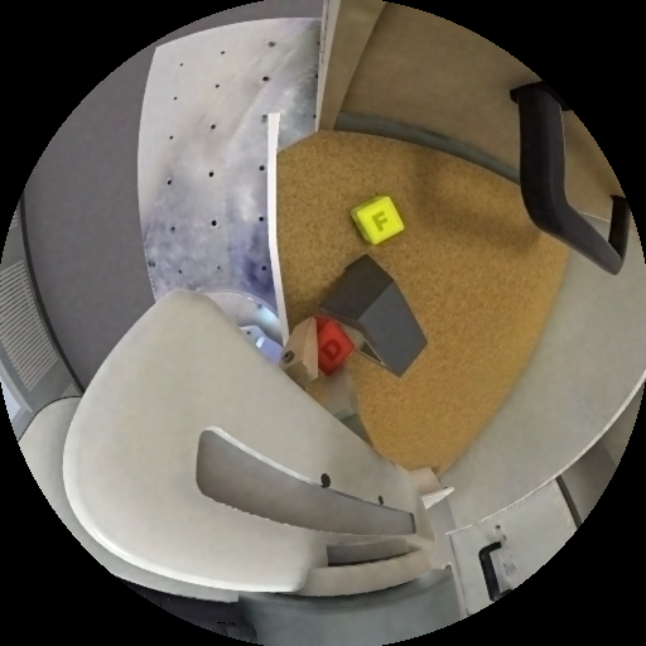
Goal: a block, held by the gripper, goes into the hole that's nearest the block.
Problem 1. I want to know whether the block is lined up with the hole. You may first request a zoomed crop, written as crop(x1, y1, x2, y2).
crop(280, 250, 430, 400)
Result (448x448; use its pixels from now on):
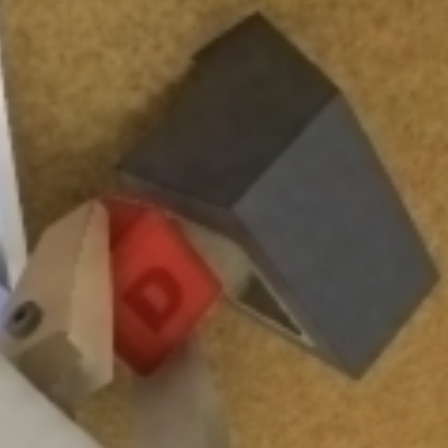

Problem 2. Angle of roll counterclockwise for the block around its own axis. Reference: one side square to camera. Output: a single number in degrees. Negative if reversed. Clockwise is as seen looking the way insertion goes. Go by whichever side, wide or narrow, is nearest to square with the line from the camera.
-29

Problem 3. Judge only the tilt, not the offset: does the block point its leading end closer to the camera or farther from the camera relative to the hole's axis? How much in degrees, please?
5° farther

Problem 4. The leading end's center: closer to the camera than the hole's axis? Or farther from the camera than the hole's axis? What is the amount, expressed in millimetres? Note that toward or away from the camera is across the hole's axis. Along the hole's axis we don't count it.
Hard to tell from this view: probably between 16 mm closer and 6 mm farther. A closer look or another angle would help.
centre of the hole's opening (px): (232, 275)
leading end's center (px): (164, 237)
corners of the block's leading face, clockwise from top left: (102, 190), (161, 202), (229, 287), (166, 265)
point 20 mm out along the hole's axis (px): (184, 326)
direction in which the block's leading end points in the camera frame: [0.66, -0.71, 0.25]
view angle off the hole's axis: 78°
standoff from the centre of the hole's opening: 6 mm
